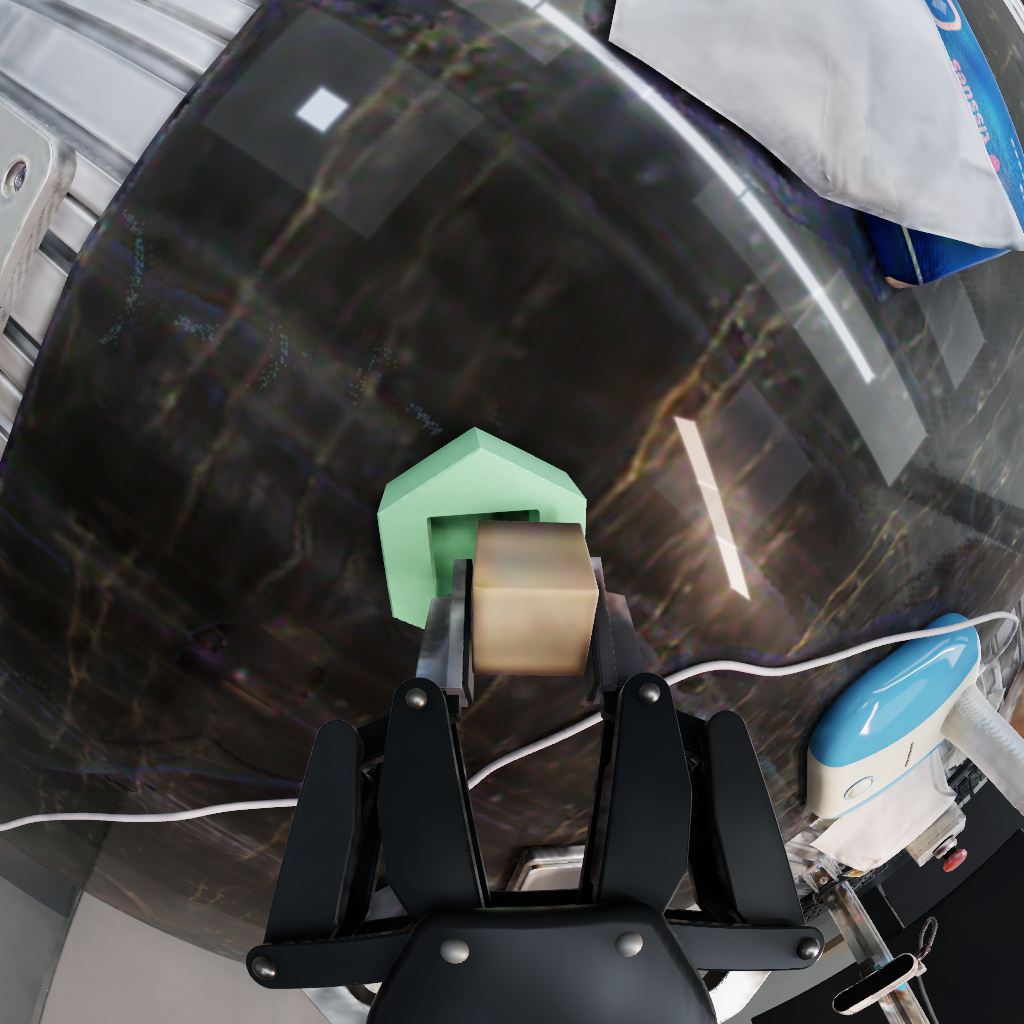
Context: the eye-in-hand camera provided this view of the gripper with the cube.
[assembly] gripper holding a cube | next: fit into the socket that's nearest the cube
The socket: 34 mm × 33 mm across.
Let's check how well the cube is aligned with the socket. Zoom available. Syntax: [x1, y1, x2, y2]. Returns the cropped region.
[370, 420, 650, 700]
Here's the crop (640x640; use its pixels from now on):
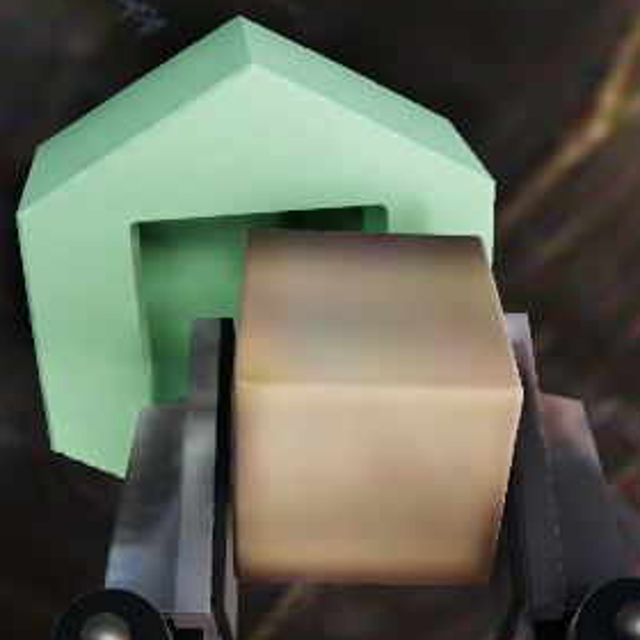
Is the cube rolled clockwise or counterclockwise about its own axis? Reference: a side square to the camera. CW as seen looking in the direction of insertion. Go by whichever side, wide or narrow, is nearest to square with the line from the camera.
clockwise
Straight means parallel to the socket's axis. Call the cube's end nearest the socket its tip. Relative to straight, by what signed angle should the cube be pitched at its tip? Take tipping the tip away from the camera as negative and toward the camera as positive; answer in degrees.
-4°
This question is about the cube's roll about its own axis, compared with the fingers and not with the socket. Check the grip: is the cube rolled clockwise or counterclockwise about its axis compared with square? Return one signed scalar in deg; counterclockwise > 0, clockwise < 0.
-3
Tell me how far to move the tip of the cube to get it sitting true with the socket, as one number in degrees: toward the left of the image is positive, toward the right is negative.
8°
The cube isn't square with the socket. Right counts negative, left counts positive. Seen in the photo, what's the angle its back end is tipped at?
8°
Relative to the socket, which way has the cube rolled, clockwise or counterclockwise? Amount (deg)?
3° clockwise
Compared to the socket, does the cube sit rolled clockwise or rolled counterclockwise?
clockwise
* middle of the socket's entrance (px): [264, 324]
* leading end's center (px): [359, 325]
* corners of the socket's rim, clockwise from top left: [128, 222], [387, 203], [387, 415], [151, 435]
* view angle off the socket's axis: 28°
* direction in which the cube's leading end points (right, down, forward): [-0.01, -0.47, 0.88]
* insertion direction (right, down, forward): [-0.13, -0.37, 0.92]
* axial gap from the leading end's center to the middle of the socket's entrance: 3.3 mm
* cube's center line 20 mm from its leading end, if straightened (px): [385, 403]
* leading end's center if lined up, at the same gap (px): [266, 336]
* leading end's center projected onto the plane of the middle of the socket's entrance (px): [355, 314]
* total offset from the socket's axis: 12.5 mm
